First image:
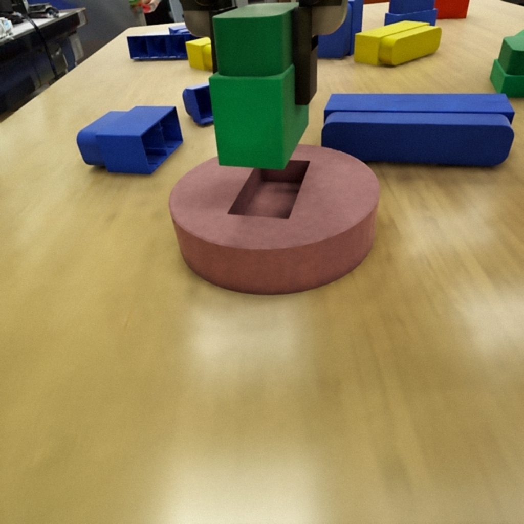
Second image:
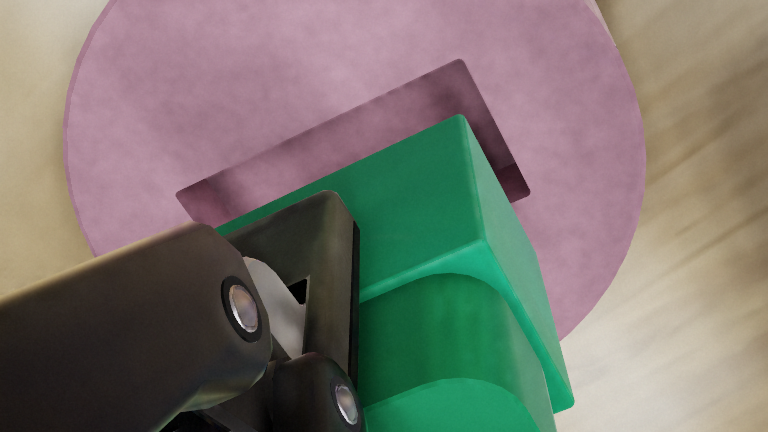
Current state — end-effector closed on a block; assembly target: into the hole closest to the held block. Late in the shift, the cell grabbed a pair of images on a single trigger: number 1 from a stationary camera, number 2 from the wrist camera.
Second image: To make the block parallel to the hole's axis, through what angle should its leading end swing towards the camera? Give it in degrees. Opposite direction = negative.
+1

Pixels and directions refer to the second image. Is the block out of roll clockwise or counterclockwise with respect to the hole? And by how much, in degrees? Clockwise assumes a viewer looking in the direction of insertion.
0°

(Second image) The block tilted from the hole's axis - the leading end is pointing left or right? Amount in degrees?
left, 3°

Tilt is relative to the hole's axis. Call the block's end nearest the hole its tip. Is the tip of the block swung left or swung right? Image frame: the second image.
It's swung left.

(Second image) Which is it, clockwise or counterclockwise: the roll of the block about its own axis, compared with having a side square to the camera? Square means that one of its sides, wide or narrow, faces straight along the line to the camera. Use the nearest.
counterclockwise

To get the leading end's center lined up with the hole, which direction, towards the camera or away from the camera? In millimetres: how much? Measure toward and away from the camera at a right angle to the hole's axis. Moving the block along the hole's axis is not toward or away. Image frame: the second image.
away, 0.3 mm

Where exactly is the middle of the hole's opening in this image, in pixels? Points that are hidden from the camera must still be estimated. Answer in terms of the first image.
[272, 185]

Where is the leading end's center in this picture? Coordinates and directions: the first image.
[268, 142]

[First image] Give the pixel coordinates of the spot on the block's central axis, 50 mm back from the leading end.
[263, 30]

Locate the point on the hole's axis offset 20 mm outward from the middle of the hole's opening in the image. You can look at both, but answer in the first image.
[269, 150]

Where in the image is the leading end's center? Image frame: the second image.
[336, 260]

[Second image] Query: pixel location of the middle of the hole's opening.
[350, 193]

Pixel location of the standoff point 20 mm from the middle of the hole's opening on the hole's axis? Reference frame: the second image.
[341, 249]

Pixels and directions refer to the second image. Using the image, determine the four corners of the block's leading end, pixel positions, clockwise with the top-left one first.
[135, 264], [462, 111], [538, 256], [232, 385]

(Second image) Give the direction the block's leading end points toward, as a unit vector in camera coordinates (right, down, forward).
[0.00, -0.51, 0.86]

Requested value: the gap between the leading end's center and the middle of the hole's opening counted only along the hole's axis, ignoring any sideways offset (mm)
24.2 mm

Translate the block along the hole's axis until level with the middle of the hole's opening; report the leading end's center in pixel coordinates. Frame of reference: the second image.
[348, 192]

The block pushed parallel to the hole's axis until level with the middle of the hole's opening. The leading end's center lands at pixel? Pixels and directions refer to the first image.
[271, 185]

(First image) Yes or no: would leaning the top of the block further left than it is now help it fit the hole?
yes

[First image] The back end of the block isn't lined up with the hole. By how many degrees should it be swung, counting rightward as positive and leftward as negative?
-2°
